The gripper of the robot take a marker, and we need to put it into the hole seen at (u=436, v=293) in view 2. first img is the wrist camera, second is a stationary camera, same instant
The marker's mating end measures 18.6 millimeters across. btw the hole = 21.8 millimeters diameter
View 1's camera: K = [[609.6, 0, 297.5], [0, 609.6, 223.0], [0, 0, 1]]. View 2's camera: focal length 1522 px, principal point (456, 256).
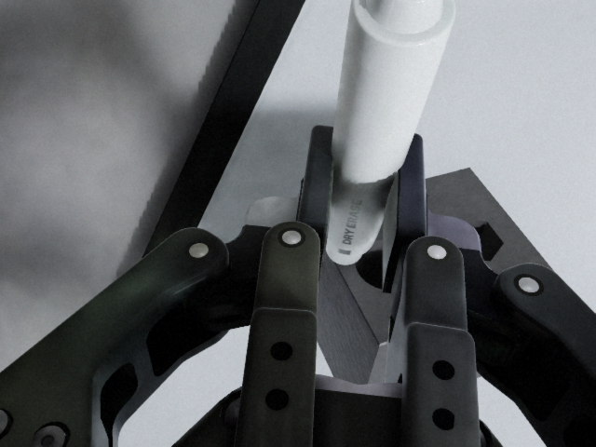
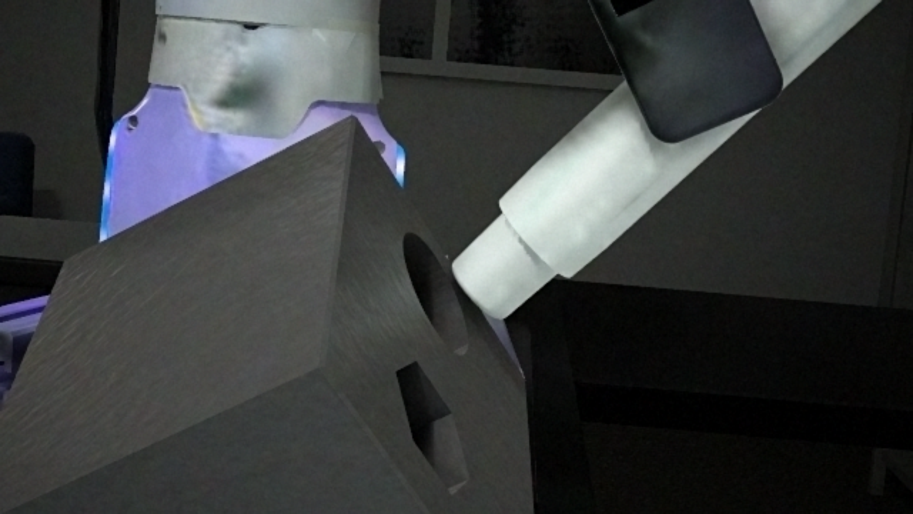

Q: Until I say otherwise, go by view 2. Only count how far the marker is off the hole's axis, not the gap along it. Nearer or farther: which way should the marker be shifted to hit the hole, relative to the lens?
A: Nearer

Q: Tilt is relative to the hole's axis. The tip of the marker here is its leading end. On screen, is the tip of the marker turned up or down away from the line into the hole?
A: down

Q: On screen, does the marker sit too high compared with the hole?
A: No
